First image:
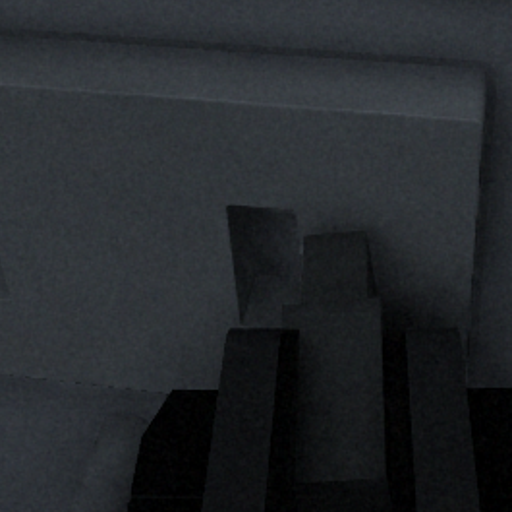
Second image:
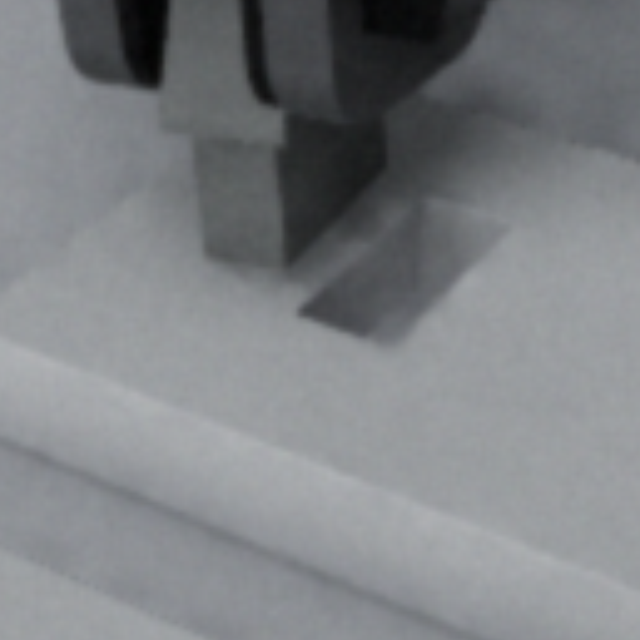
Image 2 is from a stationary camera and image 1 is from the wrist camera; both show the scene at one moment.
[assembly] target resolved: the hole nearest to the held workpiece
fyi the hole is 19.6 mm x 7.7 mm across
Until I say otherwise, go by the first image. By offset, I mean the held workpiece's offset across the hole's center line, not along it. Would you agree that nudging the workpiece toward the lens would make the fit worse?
Yes
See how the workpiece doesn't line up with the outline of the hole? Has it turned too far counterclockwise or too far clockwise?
counterclockwise
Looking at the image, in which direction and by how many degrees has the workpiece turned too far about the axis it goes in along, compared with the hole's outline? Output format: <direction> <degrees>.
counterclockwise 6
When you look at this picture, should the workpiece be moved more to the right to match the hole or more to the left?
left
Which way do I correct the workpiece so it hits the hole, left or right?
left
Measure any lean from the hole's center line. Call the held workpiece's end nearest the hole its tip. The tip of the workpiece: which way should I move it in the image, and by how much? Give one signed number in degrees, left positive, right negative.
-8°
